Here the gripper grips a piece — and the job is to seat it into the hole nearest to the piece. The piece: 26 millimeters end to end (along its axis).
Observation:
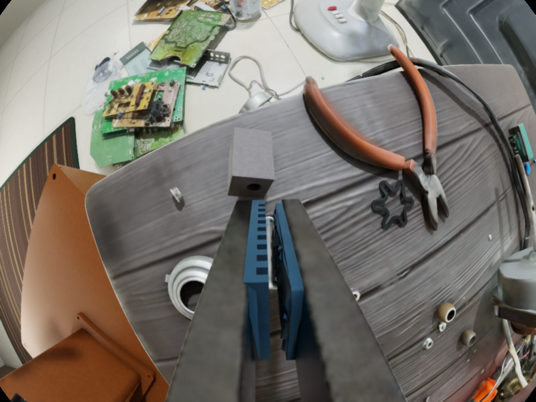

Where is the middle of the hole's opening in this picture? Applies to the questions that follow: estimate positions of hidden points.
(254, 187)
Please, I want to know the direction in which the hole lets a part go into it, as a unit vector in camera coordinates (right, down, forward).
[-0.05, -0.91, 0.41]
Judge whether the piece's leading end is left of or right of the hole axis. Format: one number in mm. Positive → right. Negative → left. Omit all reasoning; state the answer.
+5
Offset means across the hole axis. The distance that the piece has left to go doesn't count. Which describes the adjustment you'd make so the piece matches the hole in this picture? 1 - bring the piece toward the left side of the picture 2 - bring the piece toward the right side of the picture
1
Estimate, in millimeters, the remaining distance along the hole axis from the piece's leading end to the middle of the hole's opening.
6 mm
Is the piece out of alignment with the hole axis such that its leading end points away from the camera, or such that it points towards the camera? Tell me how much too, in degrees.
away, 0.2 degrees
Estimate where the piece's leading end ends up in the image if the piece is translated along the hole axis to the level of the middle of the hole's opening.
(267, 203)
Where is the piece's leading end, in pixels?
(268, 217)
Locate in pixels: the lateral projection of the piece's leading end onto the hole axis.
(254, 203)
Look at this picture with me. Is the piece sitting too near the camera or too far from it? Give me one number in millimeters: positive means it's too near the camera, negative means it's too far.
-14 mm
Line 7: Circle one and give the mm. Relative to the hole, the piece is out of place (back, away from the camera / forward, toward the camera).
Back, away from the camera, 14 mm
